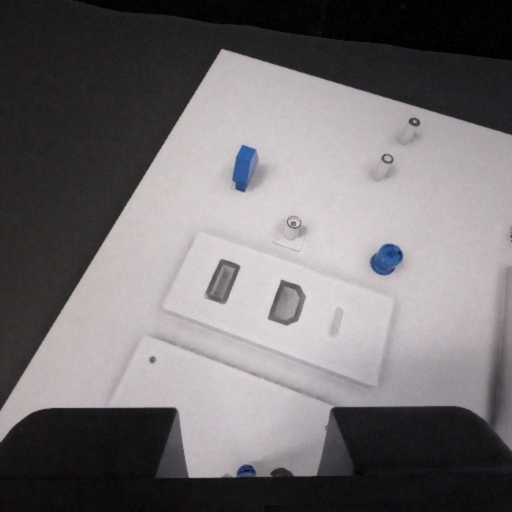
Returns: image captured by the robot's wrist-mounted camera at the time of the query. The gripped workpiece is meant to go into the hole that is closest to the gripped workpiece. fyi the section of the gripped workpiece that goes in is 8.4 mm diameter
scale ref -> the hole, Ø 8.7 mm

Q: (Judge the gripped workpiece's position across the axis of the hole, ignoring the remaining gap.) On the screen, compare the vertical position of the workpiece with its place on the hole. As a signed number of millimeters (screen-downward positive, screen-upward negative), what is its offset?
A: -4.3 mm
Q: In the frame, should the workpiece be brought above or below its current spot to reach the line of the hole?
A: Below
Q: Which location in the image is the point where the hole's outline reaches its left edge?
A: (271, 484)
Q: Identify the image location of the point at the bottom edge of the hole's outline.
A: (282, 496)
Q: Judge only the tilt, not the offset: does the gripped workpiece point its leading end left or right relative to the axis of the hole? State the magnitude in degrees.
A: Can't tell exactly from this view: probably between 33° left and 11° right. I'd look again from closer, or from another side.
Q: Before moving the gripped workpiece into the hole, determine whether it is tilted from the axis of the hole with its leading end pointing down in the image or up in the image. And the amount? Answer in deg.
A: Can't tell exactly from this view: probably between 32° up and 6° down. A closer look or another angle would help.
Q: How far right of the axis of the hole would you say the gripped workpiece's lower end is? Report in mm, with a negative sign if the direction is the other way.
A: -15.8
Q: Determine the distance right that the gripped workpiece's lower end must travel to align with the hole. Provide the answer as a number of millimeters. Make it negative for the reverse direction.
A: 15.8
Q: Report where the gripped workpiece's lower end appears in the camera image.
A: (246, 474)
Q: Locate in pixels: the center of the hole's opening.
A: (281, 484)
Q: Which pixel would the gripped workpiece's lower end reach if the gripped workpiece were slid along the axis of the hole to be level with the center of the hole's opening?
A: (245, 473)
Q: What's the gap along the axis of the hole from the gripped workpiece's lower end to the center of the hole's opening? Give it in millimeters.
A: Unclear when looking along the axis: about 0 to 8 mm. A side view would help.
